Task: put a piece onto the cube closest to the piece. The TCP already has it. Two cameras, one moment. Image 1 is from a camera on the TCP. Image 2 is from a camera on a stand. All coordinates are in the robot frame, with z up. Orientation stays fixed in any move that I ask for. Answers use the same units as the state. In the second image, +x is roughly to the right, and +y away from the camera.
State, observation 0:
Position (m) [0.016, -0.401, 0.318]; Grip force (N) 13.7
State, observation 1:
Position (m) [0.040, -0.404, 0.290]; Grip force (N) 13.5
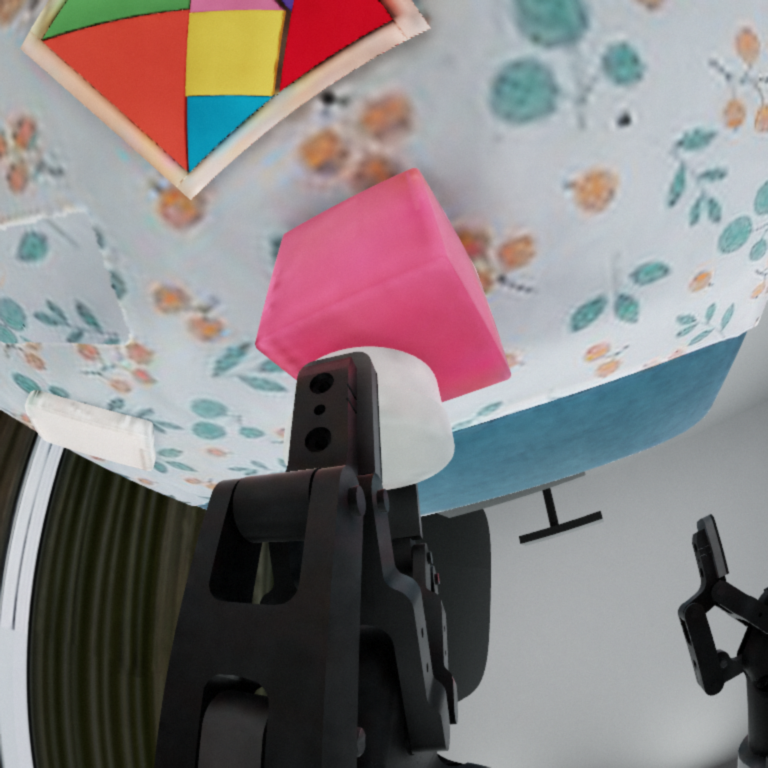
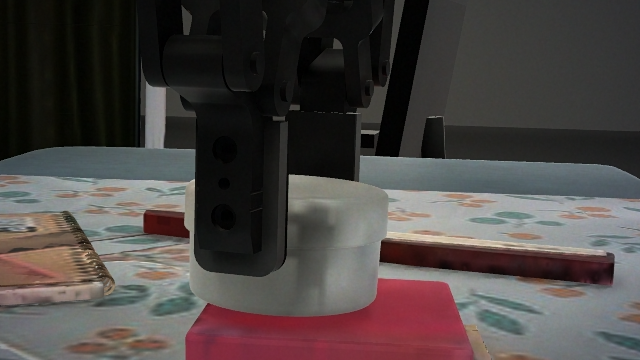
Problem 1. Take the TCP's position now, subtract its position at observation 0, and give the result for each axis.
[0.024, -0.003, -0.028]
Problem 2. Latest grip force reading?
13.5 N
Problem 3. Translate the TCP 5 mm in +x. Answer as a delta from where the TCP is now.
[0.005, 0.000, 0.000]
